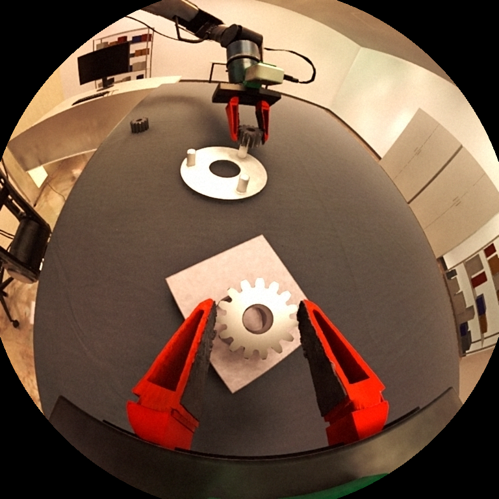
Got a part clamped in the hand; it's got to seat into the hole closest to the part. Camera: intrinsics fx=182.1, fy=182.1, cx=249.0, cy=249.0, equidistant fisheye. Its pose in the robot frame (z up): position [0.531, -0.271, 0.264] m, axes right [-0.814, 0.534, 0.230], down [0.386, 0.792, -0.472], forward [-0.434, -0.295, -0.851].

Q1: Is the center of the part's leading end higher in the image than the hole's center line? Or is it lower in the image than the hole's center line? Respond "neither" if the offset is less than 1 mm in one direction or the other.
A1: Lower

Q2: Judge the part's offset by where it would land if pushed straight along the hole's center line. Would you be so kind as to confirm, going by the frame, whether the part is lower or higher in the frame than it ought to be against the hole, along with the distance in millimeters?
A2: Lower, 3.0 mm

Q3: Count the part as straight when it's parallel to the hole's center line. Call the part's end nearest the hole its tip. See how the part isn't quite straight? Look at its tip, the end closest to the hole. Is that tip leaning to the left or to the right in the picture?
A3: Right

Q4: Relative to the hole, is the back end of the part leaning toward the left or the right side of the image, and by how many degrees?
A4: Toward the left side, 11 degrees

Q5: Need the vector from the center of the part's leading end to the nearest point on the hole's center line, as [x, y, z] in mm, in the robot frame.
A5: [0.8, -4.1, 0.0]

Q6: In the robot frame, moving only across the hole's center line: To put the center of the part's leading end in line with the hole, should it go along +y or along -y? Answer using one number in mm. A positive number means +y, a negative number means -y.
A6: -4.1

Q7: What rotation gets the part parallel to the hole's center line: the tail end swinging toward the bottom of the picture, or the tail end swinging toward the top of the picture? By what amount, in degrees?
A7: 7 deg up

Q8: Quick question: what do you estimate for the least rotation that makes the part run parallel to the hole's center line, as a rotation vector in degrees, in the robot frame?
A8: [0, -13, 0]
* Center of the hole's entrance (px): (240, 319)
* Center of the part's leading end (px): (254, 318)
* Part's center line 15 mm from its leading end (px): (256, 318)
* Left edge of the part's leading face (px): (221, 317)
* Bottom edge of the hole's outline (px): (240, 347)
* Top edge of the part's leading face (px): (254, 286)
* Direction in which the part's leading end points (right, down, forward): [-0.03, 0.37, 0.93]

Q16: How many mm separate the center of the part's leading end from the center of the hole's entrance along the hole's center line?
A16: Hard to tell when looking along the axis: probably 24 to 40 mm. A look from the side would settle it.
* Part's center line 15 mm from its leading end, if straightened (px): (261, 315)
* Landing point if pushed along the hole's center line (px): (244, 323)
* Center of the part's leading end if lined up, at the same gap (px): (250, 314)
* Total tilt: 13 deg
